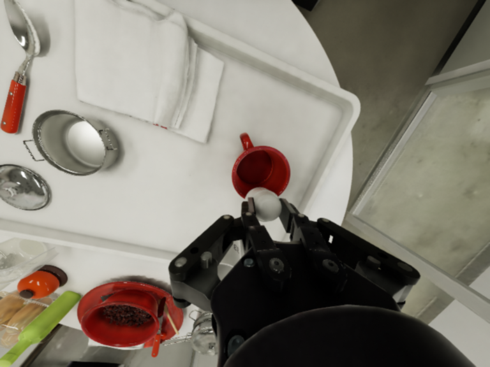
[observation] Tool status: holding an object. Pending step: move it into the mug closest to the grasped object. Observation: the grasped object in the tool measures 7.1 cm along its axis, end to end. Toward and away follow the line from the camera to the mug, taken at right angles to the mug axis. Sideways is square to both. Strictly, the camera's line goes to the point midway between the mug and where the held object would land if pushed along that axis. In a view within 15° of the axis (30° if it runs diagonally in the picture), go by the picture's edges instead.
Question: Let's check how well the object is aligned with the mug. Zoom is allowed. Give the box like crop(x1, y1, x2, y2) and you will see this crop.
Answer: crop(150, 120, 330, 300)
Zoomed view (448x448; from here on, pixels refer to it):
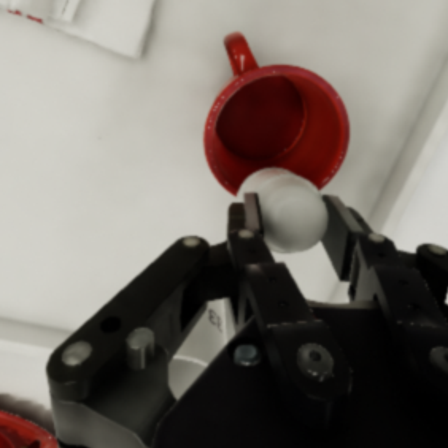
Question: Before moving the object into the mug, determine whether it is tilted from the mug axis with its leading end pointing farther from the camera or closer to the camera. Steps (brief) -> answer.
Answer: Leading end at (273, 205)
50 mm back along its center line: (288, 213)
If it were straight, that would be at (292, 250)
The difference has a component of 30.1 px closer to the camera
At about 1.86 px/mm, that's 30.1 / 1.86 = 16.2 mm
Its tail end leans asin(16.2 / 50) = 19° that way, so its leading end points farther from the camera
Answer: farther
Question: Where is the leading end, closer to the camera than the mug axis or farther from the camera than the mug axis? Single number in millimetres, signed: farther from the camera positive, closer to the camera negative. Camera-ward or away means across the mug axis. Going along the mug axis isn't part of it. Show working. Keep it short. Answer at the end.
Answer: Leading end at (273, 205), mug at (278, 141)
Gap along the axis ≈ 15.7 mm
Pushed straight in, it lands at (268, 194)
Its miss has a component of 42.7 px farther from the camera
Scale that way ≈ 1.46 px/mm
Offset = 42.7 / 1.46 = 29.2 mm
Answer: +29.2
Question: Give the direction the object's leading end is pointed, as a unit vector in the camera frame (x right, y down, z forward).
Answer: [-0.04, 0.05, 1.00]
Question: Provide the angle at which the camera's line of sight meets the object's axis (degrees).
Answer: 10°
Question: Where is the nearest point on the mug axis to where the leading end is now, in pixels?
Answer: (283, 148)
